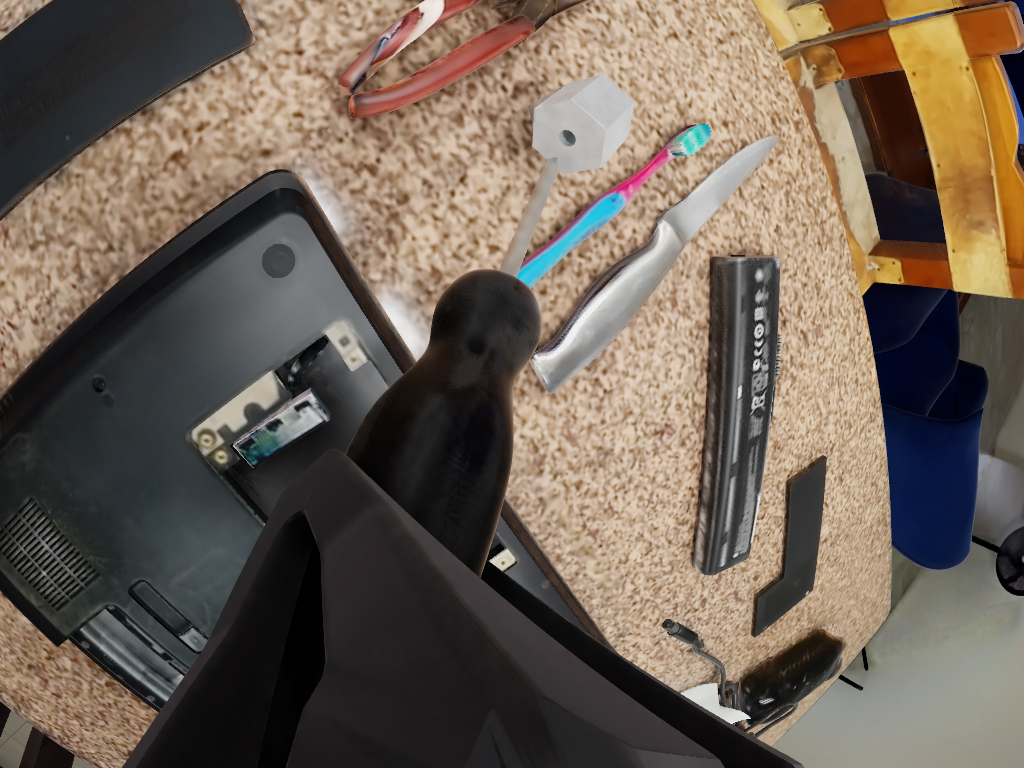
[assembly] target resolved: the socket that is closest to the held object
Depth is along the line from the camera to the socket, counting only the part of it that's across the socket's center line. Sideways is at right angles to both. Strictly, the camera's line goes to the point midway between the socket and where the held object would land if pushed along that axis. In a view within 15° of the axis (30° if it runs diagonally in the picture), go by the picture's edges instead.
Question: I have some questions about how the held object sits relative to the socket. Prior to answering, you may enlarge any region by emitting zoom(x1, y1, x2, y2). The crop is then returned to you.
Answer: zoom(510, 80, 630, 200)
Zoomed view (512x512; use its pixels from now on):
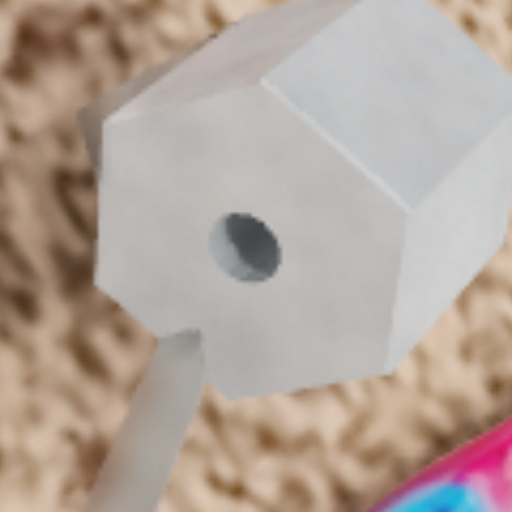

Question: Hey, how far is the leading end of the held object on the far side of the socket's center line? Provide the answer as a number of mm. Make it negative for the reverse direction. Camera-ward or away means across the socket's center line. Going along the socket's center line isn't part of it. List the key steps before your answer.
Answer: Leading end at (194, 334), socket at (244, 248)
Gap along the axis ≈ 4.5 mm
Pushed straight in, it lands at (216, 312)
Its miss has a component of 65.0 px farther from the camera
Scale that way ≈ 9.3 px/mm
Offset = 65.0 / 9.3 = 7.0 mm
So: 7.0

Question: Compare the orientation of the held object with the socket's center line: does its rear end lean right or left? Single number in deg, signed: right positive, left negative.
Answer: 10

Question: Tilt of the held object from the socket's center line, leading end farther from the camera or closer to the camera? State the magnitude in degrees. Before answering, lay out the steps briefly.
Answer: Leading end at (194, 334)
20 mm back along its center line: (147, 445)
If it were straight, that would be at (82, 444)
The difference has a component of 38.2 px closer to the camera
At about 9.51 px/mm, that's 38.2 / 9.51 = 4.0 mm
Its rear end leans asin(4.0 / 20) = 12° that way, so its leading end points farther from the camera
So: 12 degrees farther
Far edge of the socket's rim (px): (221, 270)
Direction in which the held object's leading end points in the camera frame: [0.24, -0.77, 0.59]
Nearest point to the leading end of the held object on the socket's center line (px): (221, 269)
